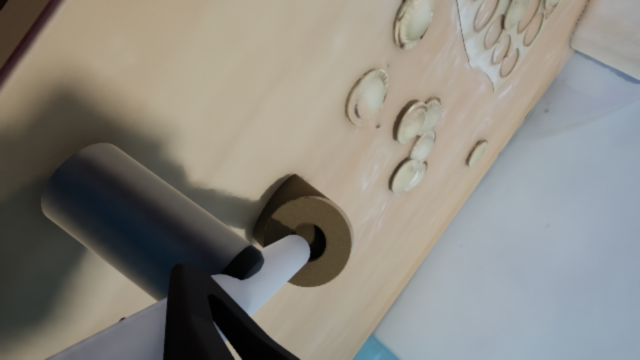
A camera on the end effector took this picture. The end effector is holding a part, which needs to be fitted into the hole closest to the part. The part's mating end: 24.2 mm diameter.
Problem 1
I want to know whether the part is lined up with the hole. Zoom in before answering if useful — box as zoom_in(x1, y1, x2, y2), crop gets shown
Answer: zoom_in(250, 210, 370, 330)
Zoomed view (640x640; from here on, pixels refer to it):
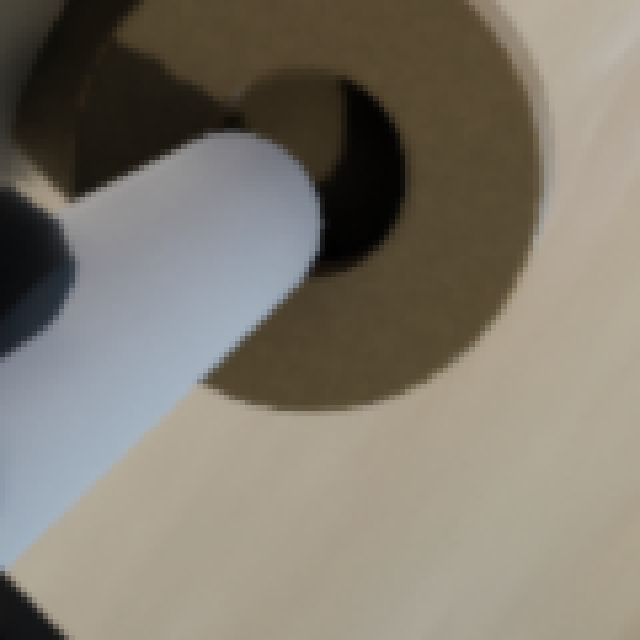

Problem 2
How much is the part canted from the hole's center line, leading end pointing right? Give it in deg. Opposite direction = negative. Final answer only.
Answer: 0

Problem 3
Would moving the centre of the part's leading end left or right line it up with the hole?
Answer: Right

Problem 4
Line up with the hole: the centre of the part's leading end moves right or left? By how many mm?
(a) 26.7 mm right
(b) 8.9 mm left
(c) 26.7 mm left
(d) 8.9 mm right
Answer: d

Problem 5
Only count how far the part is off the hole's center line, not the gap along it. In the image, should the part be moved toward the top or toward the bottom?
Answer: Top

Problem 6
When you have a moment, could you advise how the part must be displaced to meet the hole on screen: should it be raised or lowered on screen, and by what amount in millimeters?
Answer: Raised, 6.3 mm

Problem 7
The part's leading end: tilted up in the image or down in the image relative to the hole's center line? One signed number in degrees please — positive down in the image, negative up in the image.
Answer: 1

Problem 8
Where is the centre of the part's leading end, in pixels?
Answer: (233,221)

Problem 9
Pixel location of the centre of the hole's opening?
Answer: (301,173)

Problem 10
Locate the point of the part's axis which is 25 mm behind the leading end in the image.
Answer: (190,251)

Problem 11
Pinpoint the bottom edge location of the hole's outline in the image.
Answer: (301,279)

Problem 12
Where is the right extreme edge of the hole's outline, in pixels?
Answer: (407,175)

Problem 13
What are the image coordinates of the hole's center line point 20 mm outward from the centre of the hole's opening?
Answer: (272,197)

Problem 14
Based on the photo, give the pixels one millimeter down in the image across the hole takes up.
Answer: 7.3

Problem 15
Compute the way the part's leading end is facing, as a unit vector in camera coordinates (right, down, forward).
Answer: [0.15, 0.01, 0.99]

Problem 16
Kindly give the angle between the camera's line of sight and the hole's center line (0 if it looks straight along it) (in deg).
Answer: 14

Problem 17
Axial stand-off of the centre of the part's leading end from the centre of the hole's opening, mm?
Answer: Can't tell exactly when looking along the axis: probably 0 to 19 mm. A look from the side would settle it.

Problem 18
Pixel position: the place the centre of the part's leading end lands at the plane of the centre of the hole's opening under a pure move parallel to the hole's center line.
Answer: (237,217)

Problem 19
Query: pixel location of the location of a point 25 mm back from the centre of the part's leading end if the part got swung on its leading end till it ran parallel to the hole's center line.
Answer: (190,255)

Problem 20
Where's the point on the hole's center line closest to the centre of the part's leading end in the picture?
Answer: (298,176)
